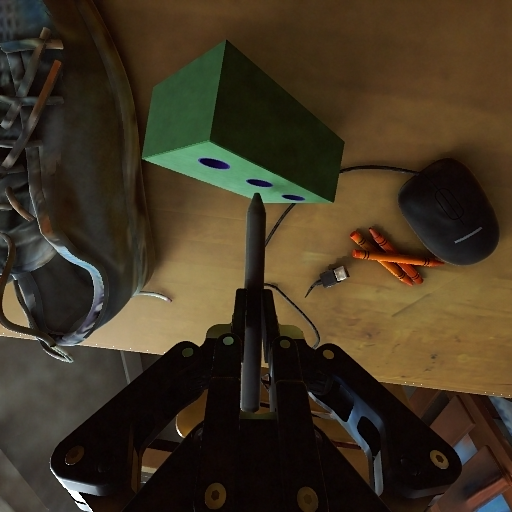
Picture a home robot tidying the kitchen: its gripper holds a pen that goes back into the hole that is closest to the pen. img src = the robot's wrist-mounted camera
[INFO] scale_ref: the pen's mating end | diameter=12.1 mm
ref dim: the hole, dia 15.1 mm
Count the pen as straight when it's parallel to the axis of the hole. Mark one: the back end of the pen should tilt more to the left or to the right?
left
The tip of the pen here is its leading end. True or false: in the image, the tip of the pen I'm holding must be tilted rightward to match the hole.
True
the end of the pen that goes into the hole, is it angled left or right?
left
